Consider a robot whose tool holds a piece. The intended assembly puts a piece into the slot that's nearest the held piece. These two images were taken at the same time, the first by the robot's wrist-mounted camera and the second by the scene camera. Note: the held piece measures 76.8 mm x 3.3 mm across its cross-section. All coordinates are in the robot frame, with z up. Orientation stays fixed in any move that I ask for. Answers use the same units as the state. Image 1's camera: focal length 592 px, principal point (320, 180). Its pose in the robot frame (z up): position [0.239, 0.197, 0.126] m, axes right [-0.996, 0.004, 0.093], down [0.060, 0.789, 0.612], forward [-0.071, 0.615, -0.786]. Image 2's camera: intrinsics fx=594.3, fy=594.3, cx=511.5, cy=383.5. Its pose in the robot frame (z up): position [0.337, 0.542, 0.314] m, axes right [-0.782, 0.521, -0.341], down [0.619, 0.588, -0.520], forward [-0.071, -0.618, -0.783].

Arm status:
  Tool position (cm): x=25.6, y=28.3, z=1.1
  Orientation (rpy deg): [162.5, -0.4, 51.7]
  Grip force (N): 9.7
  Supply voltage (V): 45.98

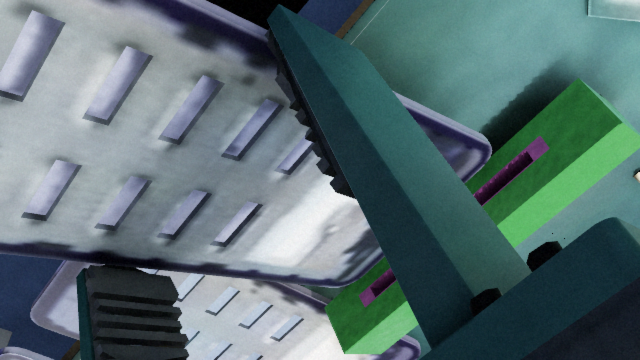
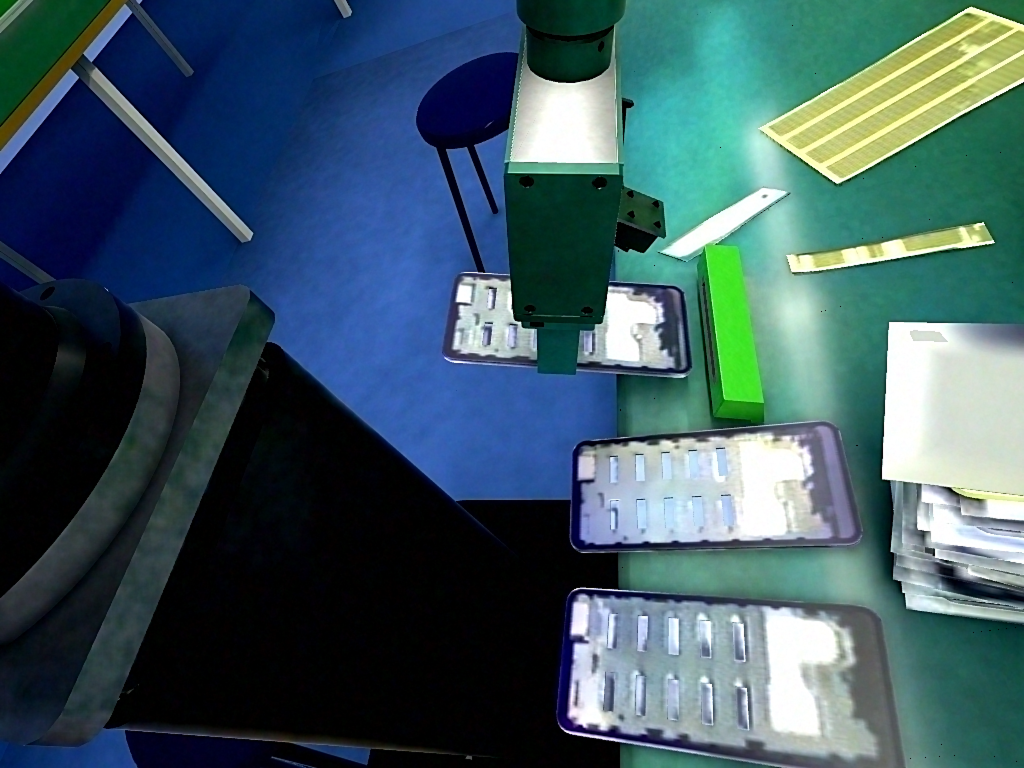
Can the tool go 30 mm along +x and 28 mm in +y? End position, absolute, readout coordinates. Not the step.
x=28.6, y=31.1, z=1.1
